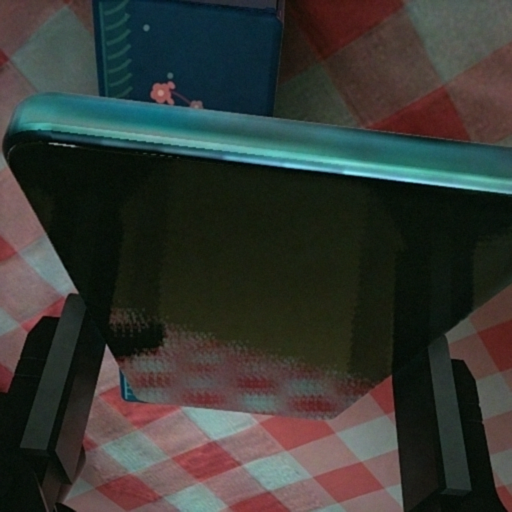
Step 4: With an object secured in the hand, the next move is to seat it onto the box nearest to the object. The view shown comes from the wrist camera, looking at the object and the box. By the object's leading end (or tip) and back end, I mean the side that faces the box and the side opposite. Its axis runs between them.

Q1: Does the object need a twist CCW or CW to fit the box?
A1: It needs a 2° twist CCW.

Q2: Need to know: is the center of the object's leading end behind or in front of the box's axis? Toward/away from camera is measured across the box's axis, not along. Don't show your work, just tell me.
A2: In front

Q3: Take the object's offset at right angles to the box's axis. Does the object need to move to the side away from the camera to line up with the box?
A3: Yes

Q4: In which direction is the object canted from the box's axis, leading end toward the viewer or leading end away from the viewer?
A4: Toward

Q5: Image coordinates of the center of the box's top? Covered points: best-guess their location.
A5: [183, 253]

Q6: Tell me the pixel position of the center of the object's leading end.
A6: [255, 324]

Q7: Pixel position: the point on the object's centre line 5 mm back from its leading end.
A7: [253, 343]

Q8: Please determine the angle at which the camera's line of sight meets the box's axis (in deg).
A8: 36 deg

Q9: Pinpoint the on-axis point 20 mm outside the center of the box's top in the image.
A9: [173, 290]

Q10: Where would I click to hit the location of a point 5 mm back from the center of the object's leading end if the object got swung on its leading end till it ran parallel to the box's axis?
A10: [254, 338]

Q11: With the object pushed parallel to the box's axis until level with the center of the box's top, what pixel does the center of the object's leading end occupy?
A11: [262, 215]
